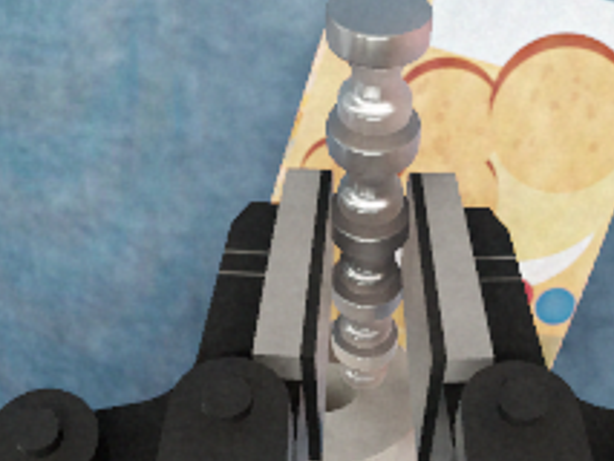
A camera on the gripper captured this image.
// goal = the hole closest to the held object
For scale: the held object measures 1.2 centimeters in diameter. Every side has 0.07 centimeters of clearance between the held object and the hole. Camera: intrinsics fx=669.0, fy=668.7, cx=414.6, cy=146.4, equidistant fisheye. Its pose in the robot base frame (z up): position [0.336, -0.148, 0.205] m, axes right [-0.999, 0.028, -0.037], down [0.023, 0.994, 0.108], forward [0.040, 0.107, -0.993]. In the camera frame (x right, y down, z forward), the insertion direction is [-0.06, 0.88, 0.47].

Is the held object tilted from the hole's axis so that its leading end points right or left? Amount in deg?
0°

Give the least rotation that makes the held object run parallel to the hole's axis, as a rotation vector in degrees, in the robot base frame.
[14, -1, 2]

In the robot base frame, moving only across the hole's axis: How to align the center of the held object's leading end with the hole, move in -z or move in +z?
+z

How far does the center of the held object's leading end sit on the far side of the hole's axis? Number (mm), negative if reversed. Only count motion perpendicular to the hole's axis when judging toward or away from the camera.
+0.2

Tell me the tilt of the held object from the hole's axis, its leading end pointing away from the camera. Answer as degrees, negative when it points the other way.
+14

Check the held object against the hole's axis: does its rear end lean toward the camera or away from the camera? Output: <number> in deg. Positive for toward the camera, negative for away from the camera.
+14

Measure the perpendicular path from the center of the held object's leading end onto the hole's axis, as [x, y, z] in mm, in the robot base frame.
[7.6, -0.3, 1.3]
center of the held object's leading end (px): [363, 372]
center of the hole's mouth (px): [325, 386]
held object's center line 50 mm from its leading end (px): [370, 202]
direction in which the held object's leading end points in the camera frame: [-0.08, 0.74, 0.67]
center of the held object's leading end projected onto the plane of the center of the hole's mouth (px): [363, 385]
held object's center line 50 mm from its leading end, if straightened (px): [368, 151]
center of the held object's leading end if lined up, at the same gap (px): [324, 373]
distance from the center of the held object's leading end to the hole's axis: 7.7 mm
